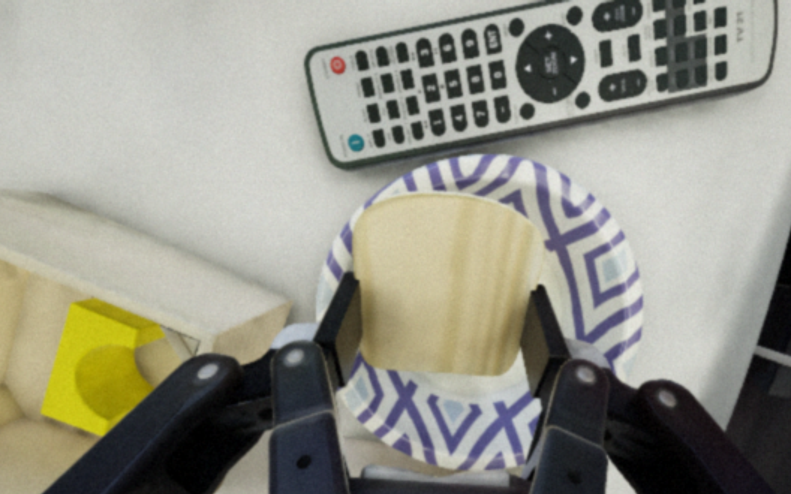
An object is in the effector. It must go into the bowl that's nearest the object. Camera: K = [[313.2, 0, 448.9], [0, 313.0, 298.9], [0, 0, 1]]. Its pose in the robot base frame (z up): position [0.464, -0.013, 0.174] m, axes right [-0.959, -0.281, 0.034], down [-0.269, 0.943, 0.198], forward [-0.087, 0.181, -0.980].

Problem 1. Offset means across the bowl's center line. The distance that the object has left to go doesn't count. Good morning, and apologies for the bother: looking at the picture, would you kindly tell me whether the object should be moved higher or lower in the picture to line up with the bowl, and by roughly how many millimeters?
Lower, by 23.1 mm
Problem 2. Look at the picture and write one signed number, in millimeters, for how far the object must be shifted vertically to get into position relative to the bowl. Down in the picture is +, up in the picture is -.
+23.1 mm
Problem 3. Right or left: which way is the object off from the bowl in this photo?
It's off to the left.
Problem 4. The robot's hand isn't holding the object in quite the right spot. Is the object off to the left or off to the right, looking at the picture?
It's off to the left.
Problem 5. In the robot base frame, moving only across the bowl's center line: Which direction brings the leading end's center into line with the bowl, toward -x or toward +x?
-x
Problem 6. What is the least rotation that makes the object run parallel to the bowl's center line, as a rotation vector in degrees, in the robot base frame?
[14, 3, 0]
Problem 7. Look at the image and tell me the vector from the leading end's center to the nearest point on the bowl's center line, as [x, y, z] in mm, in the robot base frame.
[-22.8, 17.4, 0.0]
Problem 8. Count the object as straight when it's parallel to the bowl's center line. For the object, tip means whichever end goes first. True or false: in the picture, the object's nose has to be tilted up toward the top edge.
False
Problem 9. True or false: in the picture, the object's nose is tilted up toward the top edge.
True
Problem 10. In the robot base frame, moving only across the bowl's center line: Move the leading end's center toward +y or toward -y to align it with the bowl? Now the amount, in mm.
+y, 17.4 mm
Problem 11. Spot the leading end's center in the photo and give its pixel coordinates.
(445, 286)
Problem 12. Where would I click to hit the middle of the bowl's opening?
(482, 331)
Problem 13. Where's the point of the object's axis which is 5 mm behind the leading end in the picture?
(445, 292)
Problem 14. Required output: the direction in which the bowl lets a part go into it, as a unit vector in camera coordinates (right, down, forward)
[-0.03, -0.20, 0.98]
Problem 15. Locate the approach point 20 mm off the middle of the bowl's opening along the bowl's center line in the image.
(489, 346)
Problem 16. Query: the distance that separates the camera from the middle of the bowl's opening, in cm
14.4 cm
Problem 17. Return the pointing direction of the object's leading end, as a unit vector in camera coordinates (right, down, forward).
[-0.01, -0.43, 0.90]
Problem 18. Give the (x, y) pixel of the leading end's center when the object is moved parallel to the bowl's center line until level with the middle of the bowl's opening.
(444, 280)
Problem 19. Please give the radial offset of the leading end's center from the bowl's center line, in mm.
28.7 mm
